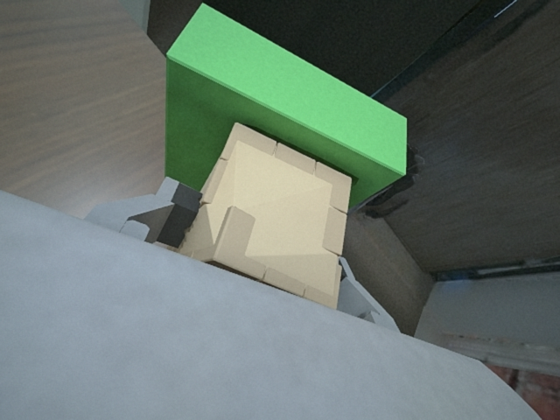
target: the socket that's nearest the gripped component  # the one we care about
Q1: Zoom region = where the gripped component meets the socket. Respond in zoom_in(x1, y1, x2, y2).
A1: zoom_in(100, 40, 400, 340)
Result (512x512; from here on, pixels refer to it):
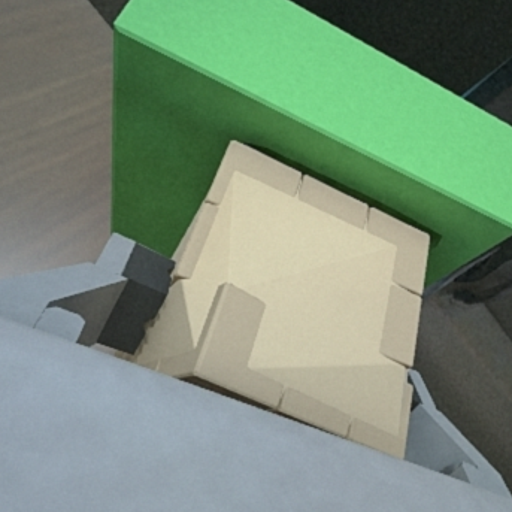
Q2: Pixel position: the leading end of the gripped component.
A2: (296, 238)
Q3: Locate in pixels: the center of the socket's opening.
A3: (307, 242)
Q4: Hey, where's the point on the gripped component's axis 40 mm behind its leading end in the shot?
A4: (258, 367)
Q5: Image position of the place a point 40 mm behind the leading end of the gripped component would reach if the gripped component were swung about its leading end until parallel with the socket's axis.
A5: (258, 367)
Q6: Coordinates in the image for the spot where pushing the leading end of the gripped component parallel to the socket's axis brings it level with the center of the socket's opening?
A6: (298, 231)
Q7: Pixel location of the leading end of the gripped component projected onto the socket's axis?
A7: (305, 249)
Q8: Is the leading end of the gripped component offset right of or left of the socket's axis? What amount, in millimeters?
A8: left, 3.4 mm
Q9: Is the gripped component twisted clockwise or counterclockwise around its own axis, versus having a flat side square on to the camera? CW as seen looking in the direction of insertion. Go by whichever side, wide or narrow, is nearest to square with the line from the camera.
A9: clockwise
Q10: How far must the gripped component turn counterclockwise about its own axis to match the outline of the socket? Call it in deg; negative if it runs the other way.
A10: 1
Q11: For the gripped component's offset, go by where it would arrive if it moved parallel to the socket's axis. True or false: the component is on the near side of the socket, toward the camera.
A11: True
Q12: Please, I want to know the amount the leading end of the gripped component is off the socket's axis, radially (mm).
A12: 5.7 mm
